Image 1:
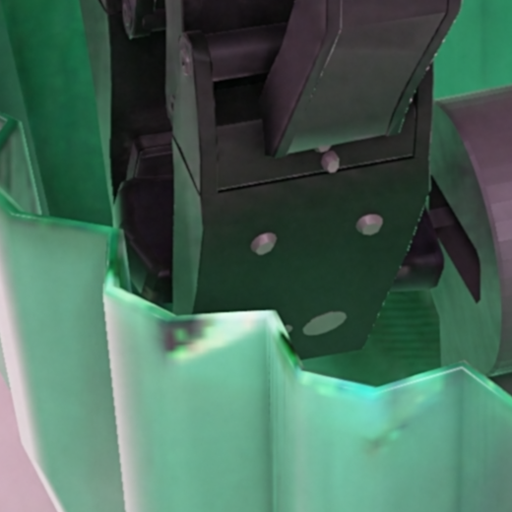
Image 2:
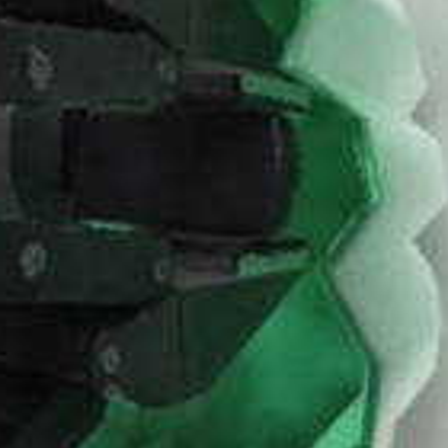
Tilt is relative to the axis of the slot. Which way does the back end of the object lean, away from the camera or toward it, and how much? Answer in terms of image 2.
Toward the camera, 11 degrees.
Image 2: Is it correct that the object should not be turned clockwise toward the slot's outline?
Yes
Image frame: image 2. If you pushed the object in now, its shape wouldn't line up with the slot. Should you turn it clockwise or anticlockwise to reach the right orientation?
Turn it anticlockwise.
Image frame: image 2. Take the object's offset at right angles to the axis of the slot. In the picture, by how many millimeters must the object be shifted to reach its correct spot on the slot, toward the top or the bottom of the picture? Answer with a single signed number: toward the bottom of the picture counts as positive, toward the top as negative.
-4.5 mm
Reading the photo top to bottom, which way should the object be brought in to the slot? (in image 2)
Toward the top
